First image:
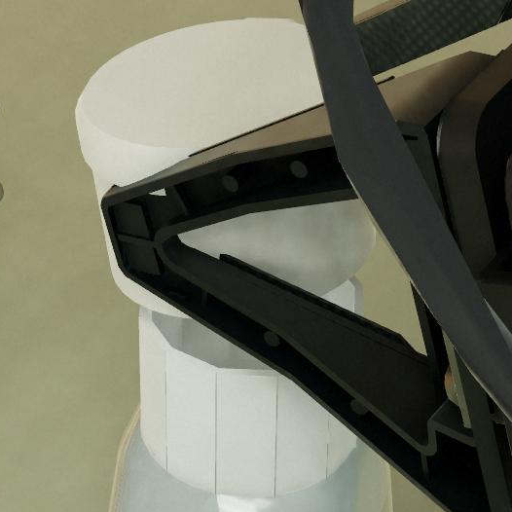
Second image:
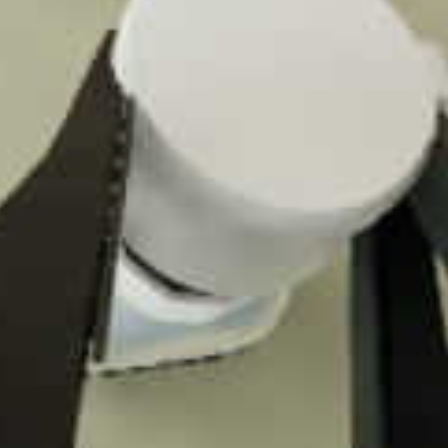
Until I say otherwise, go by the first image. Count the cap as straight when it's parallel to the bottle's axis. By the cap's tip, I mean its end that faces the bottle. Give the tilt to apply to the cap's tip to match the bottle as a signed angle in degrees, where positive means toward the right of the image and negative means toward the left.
-8°

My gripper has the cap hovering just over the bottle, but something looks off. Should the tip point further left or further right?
Further left.

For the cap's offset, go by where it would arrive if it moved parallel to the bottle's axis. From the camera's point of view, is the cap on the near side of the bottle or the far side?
The far side.

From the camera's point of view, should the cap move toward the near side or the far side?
Toward the near side.

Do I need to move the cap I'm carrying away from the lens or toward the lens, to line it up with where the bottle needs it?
I need to move it toward the lens.

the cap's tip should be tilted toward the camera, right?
no

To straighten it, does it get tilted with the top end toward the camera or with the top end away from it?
Top toward

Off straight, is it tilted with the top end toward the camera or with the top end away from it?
Top away

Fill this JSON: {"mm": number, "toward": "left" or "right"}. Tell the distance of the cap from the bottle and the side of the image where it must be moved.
{"mm": 1.3, "toward": "right"}

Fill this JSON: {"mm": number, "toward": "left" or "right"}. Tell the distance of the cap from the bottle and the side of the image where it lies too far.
{"mm": 1.3, "toward": "left"}
